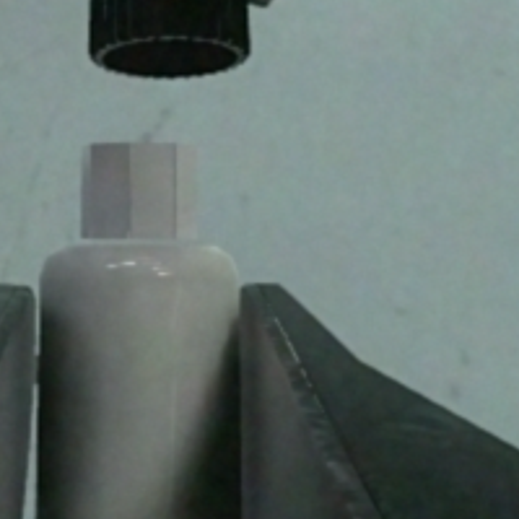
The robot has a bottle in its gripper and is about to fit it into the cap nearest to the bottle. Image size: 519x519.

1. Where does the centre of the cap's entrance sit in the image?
(169, 59)

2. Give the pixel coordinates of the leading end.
(139, 146)

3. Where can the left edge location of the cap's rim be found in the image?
(100, 60)

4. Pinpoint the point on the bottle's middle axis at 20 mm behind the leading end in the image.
(138, 349)

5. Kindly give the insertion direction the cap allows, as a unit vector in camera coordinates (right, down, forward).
[-0.01, -0.94, 0.35]

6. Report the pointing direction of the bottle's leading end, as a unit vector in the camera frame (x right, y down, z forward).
[0.00, -0.98, 0.21]

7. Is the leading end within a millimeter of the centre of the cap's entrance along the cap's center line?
no

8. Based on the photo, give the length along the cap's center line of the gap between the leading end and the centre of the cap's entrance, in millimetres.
6.5

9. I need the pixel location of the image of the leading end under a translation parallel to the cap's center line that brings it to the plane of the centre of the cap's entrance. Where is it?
(138, 84)

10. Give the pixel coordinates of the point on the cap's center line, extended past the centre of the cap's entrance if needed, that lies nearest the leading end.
(170, 124)

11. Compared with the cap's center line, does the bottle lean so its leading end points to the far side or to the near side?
near side

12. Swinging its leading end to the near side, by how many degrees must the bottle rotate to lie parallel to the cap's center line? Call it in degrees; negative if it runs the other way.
-8

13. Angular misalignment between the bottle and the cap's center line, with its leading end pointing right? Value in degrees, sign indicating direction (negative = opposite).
1

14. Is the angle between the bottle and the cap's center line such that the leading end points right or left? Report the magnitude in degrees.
1 deg right

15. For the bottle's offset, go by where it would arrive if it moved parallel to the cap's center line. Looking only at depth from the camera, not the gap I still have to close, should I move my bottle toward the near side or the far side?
Toward the near side.

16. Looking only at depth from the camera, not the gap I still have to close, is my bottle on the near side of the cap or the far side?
It's on the far side.
